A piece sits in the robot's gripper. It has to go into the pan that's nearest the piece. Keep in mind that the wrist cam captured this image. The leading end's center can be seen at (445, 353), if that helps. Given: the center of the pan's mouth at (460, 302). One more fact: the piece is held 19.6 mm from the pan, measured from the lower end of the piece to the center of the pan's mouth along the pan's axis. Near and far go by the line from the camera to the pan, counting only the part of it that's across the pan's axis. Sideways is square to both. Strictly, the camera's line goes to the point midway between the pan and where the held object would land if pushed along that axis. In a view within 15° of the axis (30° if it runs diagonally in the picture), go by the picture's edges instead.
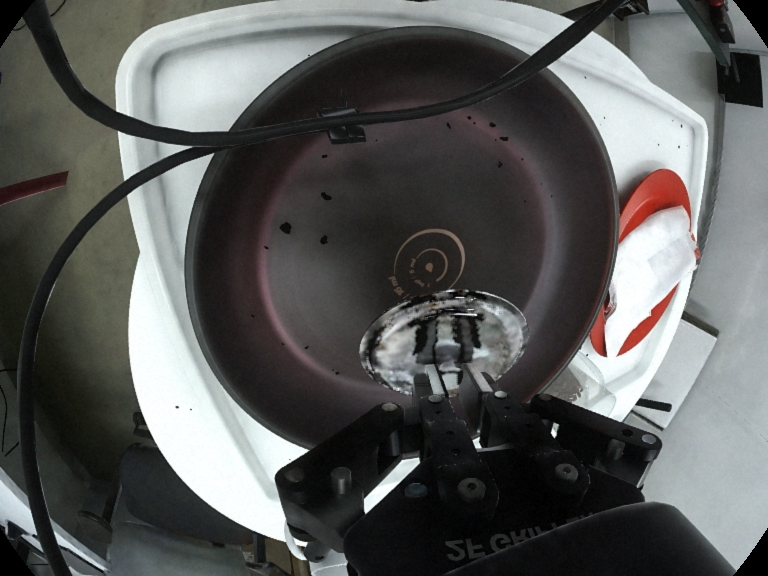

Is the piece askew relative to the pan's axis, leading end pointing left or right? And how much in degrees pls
22° right

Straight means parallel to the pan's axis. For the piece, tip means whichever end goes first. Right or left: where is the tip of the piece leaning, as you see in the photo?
right

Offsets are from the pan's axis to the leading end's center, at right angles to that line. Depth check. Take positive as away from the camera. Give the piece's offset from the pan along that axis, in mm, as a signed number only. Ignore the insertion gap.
+5.8

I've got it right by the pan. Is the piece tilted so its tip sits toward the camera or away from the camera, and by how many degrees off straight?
Tip toward the camera, 4°

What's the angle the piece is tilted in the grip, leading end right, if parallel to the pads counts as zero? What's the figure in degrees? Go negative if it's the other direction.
0
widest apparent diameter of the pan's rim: 446 px
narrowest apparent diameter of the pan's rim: 393 px
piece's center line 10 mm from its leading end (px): (447, 367)
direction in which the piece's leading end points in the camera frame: [0.01, -0.66, 0.75]
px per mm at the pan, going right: 1.7
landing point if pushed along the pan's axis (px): (432, 334)
